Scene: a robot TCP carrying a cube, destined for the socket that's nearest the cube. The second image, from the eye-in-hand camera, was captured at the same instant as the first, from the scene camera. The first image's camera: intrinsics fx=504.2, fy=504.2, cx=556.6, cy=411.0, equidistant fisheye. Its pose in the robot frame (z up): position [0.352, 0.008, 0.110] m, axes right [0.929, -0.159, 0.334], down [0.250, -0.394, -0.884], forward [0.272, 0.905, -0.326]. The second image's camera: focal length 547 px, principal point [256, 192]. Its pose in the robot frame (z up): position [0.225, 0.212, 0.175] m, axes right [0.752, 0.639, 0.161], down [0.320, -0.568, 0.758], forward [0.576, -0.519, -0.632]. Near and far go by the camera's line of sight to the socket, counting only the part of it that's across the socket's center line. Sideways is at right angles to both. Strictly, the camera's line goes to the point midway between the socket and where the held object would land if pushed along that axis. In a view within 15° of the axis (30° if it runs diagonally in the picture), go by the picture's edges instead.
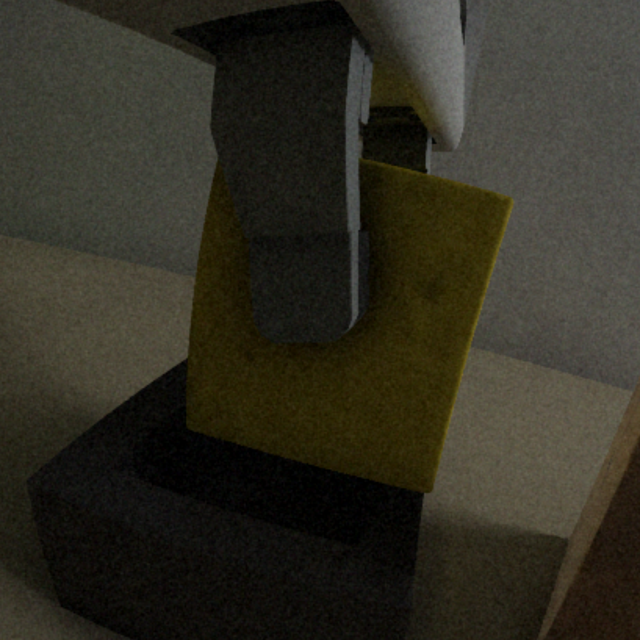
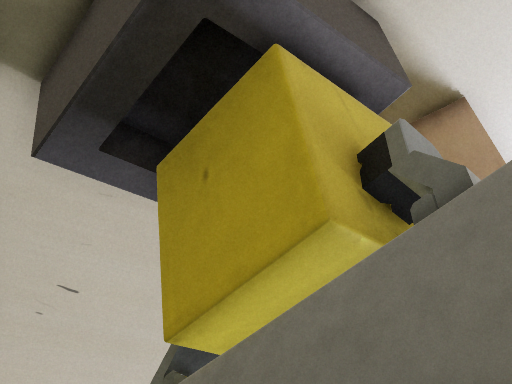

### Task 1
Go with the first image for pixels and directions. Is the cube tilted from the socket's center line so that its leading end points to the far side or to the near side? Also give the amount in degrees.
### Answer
0.7 degrees to the near side
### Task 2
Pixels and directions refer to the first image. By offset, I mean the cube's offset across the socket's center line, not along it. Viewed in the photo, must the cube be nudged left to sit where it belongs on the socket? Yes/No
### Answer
Yes
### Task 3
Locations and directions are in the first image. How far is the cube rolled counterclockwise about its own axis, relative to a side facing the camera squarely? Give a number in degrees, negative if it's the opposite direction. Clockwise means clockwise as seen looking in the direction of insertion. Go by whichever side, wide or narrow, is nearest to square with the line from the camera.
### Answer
-11.6
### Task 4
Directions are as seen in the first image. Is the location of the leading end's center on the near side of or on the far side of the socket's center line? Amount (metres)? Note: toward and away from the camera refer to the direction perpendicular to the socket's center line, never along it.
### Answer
0.0055 m to the far side
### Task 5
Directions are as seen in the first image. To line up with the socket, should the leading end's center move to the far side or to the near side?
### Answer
near side
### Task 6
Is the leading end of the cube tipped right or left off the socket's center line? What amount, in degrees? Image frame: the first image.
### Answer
1.2 degrees right
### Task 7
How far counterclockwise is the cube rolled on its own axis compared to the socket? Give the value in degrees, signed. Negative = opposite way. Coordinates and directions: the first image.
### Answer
-1.4
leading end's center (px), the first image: [334, 411]
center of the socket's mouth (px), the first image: [268, 443]
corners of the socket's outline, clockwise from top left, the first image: [110, 468], [217, 375], [393, 424], [357, 546]
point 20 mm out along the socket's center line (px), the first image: [276, 372]
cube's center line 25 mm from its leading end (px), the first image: [350, 321]
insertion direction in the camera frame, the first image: [-0.33, 0.88, 0.33]
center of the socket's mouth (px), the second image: [224, 128]
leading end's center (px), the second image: [279, 147]
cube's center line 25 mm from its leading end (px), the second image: [294, 204]
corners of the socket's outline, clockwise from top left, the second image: [204, 16], [348, 107], [238, 205], [97, 149]
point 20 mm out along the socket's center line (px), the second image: [232, 171]
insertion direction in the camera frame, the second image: [-0.16, -0.76, 0.63]
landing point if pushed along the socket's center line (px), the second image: [274, 128]
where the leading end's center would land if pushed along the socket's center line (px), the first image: [329, 442]
